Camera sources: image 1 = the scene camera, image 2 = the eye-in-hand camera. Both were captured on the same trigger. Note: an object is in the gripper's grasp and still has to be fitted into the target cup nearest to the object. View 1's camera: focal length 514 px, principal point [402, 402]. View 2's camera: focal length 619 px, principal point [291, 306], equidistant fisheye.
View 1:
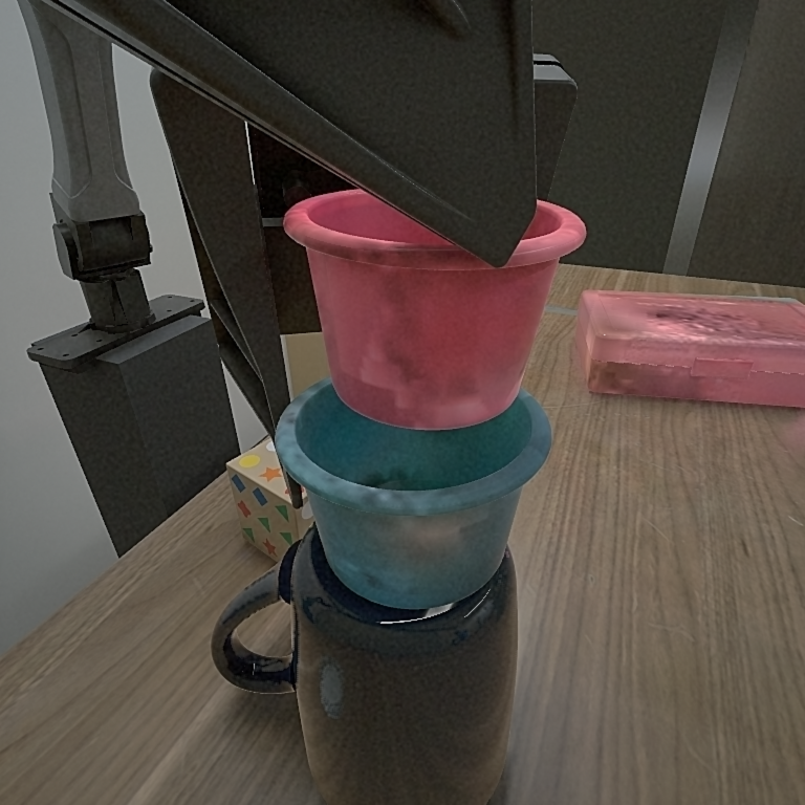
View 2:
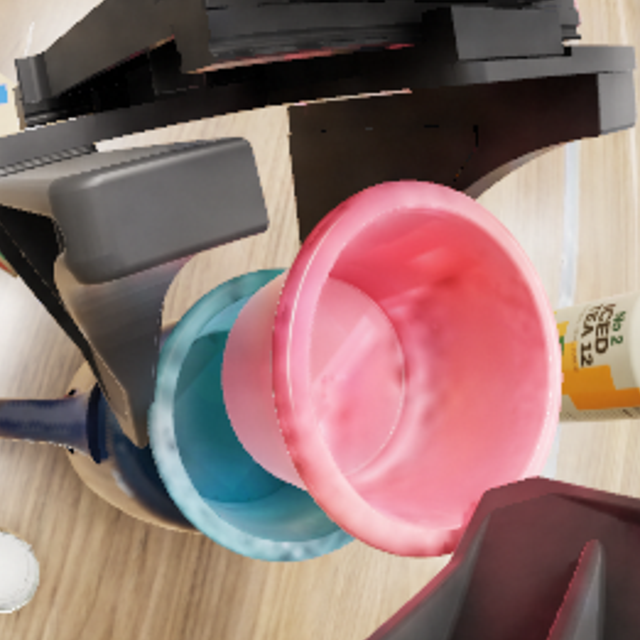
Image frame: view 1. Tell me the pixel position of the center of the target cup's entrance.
[412, 415]
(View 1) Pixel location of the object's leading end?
[425, 379]
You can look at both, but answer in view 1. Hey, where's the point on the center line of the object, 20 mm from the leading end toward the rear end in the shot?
[428, 314]
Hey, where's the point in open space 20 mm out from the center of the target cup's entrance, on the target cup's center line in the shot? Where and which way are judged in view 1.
[411, 350]
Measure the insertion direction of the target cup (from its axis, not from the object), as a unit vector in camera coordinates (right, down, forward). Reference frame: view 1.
[0.01, 0.86, 0.50]
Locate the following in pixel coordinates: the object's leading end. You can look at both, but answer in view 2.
[320, 378]
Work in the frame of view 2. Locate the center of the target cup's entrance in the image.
[298, 414]
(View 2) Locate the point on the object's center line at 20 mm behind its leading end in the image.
[368, 373]
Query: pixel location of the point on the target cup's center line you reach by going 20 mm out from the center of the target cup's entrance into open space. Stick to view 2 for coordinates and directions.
[339, 412]
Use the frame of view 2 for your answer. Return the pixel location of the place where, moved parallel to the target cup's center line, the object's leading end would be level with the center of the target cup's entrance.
[306, 380]
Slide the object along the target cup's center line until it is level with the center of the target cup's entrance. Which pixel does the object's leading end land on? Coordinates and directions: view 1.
[424, 401]
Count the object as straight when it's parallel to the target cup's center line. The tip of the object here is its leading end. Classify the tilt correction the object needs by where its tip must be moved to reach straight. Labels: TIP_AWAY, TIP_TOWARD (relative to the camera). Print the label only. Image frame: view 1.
TIP_TOWARD
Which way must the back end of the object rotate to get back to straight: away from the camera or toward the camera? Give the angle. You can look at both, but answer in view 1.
Away from the camera, 2°
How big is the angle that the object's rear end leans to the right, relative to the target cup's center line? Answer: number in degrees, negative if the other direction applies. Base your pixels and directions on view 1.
2
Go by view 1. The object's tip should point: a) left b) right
b
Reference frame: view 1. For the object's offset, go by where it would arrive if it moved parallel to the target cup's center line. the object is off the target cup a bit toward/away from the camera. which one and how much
away, 8.3 mm
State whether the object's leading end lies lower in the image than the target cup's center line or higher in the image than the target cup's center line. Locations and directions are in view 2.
higher
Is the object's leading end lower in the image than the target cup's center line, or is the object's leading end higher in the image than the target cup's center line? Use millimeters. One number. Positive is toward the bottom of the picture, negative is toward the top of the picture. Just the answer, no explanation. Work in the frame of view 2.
-8.5
